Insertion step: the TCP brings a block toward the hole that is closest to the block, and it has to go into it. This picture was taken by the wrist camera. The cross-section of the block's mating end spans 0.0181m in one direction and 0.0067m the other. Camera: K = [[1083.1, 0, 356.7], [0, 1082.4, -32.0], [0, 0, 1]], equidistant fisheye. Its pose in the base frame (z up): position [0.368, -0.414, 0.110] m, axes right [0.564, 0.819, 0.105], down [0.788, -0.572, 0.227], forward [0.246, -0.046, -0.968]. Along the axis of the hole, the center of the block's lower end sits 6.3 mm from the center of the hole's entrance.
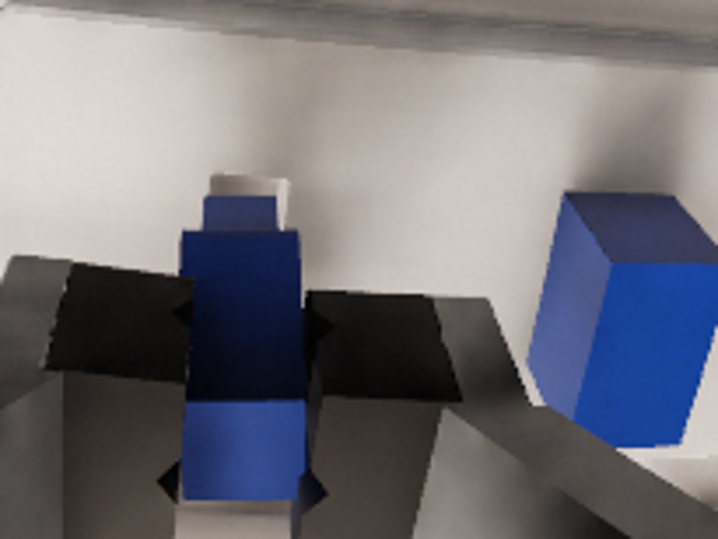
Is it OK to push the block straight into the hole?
Not yet. Roll the block 5° clockwise, as seen from its back end. Shift the block 1.6 mm away from the camera. Then guide it straight in.
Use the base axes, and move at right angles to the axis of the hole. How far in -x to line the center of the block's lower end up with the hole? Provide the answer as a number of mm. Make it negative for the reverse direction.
-1.3
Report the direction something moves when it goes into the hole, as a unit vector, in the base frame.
[0.00, 0.00, -1.00]
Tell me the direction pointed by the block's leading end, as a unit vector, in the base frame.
[0.00, 0.01, -1.00]
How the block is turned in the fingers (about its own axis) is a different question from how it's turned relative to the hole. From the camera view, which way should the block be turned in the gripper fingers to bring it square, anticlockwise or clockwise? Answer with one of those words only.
clockwise
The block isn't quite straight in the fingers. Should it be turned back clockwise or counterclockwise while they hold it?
It should be turned back clockwise, 6 degrees.
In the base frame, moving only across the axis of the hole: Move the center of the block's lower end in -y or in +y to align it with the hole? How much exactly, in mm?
0.9 mm -y
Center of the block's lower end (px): (241, 281)
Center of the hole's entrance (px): (241, 264)
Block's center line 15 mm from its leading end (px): (242, 371)
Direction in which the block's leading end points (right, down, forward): [-0.10, -0.23, 0.97]
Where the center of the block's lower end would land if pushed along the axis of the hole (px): (241, 250)
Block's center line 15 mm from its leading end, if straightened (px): (243, 371)
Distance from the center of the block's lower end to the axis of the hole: 1.6 mm
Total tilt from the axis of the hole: 0°
